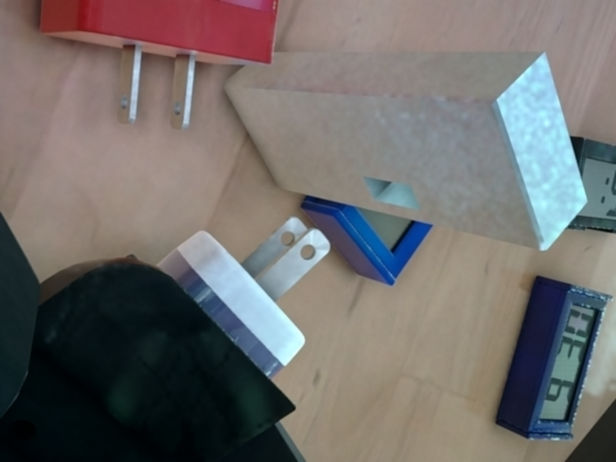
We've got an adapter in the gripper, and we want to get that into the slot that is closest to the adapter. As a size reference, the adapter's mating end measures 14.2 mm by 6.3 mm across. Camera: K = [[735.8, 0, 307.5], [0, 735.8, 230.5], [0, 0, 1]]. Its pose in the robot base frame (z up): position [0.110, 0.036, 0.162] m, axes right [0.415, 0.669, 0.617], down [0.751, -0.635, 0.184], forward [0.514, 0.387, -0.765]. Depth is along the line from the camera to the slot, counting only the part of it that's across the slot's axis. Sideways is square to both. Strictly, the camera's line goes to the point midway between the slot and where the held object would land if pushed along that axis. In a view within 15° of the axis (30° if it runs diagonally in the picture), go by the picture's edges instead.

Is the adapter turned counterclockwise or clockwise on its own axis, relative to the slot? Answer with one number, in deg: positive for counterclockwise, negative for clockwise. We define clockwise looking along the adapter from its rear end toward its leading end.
11

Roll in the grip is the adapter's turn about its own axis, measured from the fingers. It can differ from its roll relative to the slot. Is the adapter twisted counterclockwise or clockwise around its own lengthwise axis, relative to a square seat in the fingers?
Counterclockwise

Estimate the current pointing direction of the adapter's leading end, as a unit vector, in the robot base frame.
[-0.14, 0.96, 0.23]

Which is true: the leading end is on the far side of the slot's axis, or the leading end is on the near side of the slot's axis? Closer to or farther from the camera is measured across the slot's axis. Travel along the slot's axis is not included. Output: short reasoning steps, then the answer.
Leading end at [312, 229], slot at [391, 192]
Gap along the axis ≈ 19.2 mm
Pushed straight in, it lands at [370, 174]
Its miss has a component of 2.0 px to the far side
Scale that way ≈ 2.24 px/mm
Offset = 2.0 / 2.24 = 0.9 mm
Answer: Far side

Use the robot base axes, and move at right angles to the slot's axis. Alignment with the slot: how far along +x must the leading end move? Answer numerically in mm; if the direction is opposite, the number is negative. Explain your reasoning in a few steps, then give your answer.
Move toward the bottom of the picture ≈ 6.1 mm, along [0.82, 0.00, 0.58]
Move to the far side ≈ -0.9 mm, along [0.58, 0.00, -0.82]
x: 6.1 × 0.82 + -0.9 × 0.58 = 4.5 mm
Answer: 4.5

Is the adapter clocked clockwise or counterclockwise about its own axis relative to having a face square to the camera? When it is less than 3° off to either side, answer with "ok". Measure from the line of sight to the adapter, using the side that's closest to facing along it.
Clockwise

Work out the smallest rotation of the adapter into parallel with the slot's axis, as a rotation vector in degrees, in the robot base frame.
[-13, 0, -8]

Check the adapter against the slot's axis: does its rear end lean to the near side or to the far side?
Far side

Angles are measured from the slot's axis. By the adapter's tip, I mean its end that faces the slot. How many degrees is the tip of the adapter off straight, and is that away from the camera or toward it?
16°, toward the camera

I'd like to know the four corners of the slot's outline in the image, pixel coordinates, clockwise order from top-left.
[362, 176], [410, 185], [421, 210], [374, 200]

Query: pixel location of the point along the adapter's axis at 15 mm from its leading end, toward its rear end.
[260, 277]

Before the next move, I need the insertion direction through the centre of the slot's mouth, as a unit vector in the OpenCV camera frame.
[0.67, -0.63, 0.39]

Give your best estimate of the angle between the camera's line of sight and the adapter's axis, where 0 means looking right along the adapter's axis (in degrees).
83

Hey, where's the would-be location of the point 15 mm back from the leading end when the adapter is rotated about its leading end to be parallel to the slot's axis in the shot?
[263, 276]

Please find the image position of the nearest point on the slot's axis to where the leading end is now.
[334, 249]
